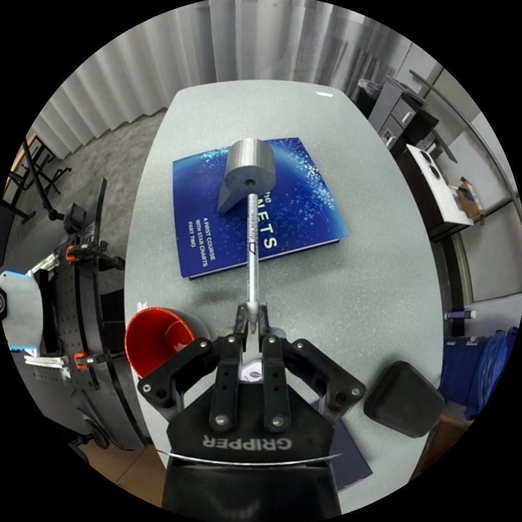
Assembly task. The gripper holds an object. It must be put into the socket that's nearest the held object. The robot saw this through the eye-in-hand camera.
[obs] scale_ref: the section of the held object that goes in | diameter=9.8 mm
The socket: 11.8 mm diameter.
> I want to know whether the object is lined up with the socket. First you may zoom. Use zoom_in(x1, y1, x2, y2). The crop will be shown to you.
zoom_in(210, 150, 310, 250)
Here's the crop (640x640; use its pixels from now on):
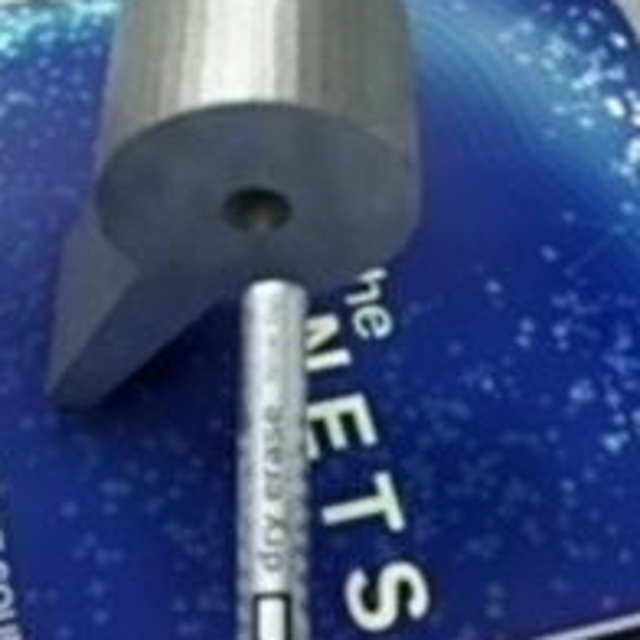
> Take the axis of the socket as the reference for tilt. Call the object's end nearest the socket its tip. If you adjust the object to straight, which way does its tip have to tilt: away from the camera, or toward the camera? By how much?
Away from the camera, 8 degrees
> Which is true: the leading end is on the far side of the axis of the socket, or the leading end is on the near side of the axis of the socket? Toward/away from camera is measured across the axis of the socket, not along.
Near side
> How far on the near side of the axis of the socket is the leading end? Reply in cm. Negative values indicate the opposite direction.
0.34
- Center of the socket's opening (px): (256, 210)
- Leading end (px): (274, 294)
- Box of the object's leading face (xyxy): [241, 279, 307, 308]
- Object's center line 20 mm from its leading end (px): (273, 417)
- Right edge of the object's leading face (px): (307, 294)
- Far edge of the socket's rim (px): (255, 232)
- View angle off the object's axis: 63 degrees
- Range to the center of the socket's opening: 19.3 cm
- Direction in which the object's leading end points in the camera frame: [-0.01, -0.99, 0.11]
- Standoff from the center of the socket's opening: 1.88 cm
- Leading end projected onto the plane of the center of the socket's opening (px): (276, 197)
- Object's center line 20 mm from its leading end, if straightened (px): (272, 409)
